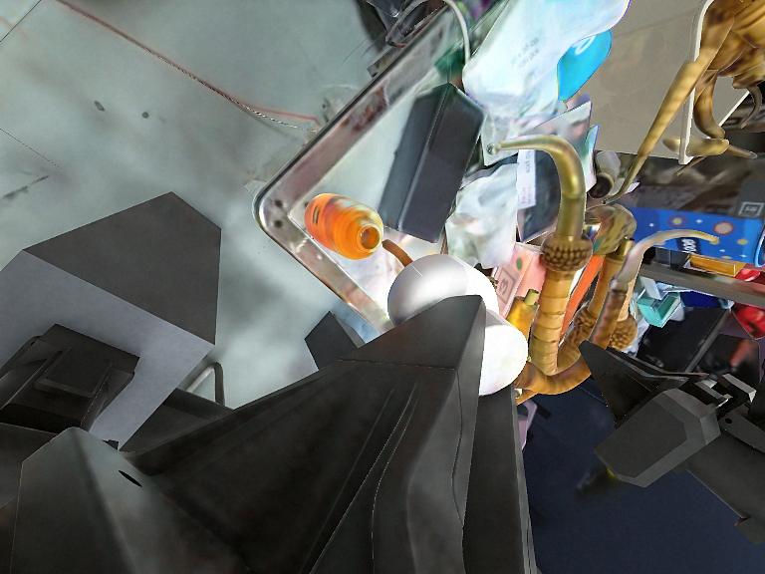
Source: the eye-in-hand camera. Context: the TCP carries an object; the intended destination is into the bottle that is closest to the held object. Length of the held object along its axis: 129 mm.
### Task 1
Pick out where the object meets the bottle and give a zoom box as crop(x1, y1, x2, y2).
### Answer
crop(330, 190, 430, 290)
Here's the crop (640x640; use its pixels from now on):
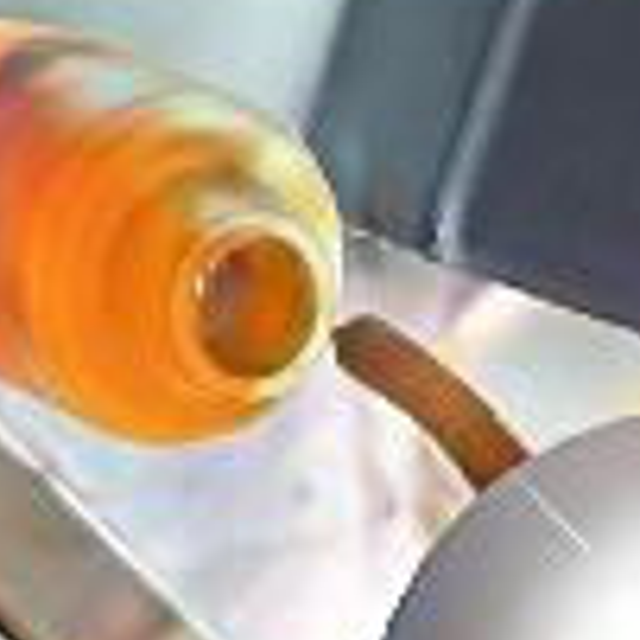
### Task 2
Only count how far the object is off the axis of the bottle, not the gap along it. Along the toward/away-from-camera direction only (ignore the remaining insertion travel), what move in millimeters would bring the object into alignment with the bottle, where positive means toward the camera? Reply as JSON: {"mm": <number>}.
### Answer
{"mm": 8}
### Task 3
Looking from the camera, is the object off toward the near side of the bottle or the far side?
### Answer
Far side
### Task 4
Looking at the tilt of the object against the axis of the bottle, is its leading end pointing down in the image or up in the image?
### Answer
up
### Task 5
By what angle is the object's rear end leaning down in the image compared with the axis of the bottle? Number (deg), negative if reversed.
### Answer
7
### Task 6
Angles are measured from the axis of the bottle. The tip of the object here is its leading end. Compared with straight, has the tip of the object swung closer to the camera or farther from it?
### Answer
farther
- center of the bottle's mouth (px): (258, 308)
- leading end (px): (362, 344)
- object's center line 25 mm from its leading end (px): (419, 405)
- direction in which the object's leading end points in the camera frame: [-0.20, -0.36, 0.91]
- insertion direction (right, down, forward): [-0.46, -0.34, 0.82]
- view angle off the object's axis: 18 degrees
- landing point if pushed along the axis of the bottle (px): (323, 326)
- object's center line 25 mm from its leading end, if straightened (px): (487, 401)
